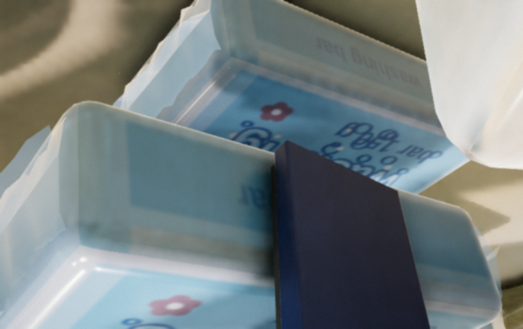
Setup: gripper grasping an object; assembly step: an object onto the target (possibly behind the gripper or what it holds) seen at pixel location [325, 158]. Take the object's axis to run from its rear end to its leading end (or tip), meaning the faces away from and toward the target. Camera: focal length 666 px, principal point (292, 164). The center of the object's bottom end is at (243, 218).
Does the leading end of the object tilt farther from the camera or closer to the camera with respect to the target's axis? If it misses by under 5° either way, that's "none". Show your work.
If it were straight, the object would be seen about 64° from end-on
It's seen about 61° from end-on
Its rear end leans 64 - 61 = 3° closer to the camera, so its leading end points farther from the camera
So: none
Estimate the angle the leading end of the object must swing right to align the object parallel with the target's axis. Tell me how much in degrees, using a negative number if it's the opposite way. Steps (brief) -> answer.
Leading end at (243, 218)
20 mm back along its center line: (257, 304)
If it were straight, that would be at (257, 307)
The difference has a component of 1.0 px right
At about 4.98 px/mm, that's 1.0 / 4.98 = 0.2 mm
Its rear end leans asin(0.2 / 20) = 1° that way, so its leading end points left
So: +1
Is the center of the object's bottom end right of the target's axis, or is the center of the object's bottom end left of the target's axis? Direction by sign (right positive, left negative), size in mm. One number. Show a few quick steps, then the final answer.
Leading end at (243, 218), target at (325, 158)
Gap along the axis ≈ 29.4 mm
Pushed straight on, it lands at (227, 109)
Its miss has a component of 85.9 px left
Scale that way ≈ 3.85 px/mm
Offset = 85.9 / 3.85 = 22.3 mm
So: -22.3
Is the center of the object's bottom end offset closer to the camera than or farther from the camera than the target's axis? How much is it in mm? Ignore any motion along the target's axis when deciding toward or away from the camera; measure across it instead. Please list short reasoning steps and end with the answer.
Leading end at (243, 218), target at (325, 158)
Gap along the axis ≈ 29.4 mm
Pushed straight on, it lands at (227, 109)
Its miss has a component of 67.4 px closer to the camera
Scale that way ≈ 2.06 px/mm
Offset = 67.4 / 2.06 = 32.7 mm
So: 32.7 mm closer
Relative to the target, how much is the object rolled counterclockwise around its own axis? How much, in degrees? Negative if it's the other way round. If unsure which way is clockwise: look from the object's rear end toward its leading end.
-1
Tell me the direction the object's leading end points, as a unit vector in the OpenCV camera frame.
[-0.18, -0.82, 0.55]
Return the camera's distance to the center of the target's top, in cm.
18.8 cm
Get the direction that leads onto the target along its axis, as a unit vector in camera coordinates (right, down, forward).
[-0.17, -0.85, 0.50]
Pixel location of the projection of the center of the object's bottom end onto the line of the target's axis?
(347, 254)
